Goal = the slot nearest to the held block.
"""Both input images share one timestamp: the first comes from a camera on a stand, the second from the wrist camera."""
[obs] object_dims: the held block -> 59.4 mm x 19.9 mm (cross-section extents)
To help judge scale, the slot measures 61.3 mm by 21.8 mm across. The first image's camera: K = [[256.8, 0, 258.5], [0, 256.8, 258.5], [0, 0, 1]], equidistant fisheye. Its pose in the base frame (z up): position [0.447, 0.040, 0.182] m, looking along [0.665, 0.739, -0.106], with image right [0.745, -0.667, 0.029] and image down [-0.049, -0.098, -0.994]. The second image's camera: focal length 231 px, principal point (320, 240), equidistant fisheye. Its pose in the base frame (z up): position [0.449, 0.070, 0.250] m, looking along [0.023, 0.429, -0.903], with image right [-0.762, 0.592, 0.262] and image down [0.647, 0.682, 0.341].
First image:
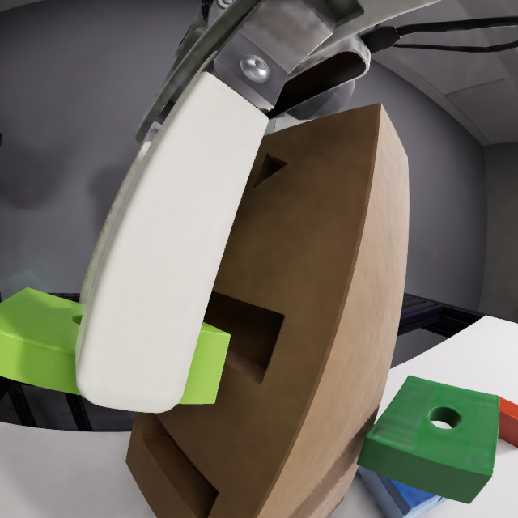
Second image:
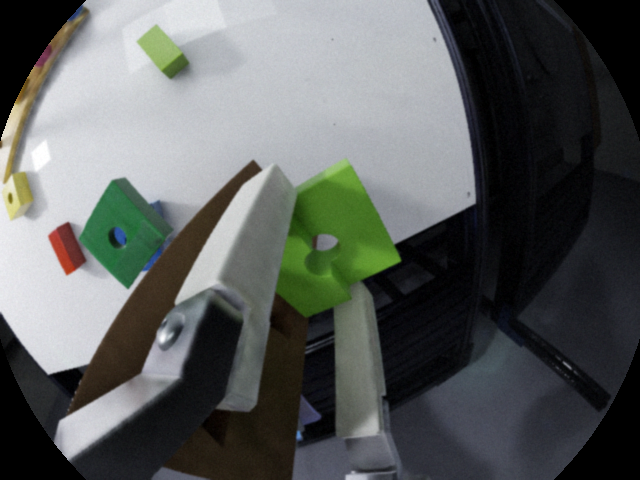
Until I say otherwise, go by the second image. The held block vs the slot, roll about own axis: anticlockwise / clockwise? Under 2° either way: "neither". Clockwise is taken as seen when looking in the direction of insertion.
anticlockwise

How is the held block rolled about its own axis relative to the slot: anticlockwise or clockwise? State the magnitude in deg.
anticlockwise, 3°

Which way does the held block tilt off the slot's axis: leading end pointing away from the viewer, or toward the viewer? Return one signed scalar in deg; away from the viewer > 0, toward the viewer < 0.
-6

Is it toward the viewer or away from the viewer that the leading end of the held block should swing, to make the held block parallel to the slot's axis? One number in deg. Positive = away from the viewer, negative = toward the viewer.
+6

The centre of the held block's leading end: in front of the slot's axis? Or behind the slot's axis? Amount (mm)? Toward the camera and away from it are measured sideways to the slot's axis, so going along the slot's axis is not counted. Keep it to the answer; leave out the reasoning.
behind, 8.9 mm

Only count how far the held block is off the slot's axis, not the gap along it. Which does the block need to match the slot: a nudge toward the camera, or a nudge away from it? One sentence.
It needs a nudge toward the camera.

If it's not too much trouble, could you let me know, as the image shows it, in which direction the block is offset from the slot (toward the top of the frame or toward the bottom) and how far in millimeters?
Toward the top of the frame, 3.9 mm

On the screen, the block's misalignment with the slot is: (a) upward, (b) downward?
(a) upward
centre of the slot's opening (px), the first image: (214, 322)
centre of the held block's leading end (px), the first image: (180, 339)
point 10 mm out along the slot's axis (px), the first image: (192, 316)
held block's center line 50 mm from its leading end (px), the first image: (36, 307)
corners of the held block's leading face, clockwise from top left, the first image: (161, 300), (232, 334), (215, 404), (152, 341)
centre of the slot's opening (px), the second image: (253, 293)
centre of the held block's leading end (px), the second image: (273, 274)
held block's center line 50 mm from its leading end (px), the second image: (361, 230)
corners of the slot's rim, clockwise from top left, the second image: (217, 240), (294, 308), (290, 339), (198, 269)
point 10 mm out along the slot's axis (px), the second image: (266, 286)
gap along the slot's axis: 10.8 mm
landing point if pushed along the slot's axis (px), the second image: (260, 281)
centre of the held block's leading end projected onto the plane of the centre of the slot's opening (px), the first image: (204, 344)
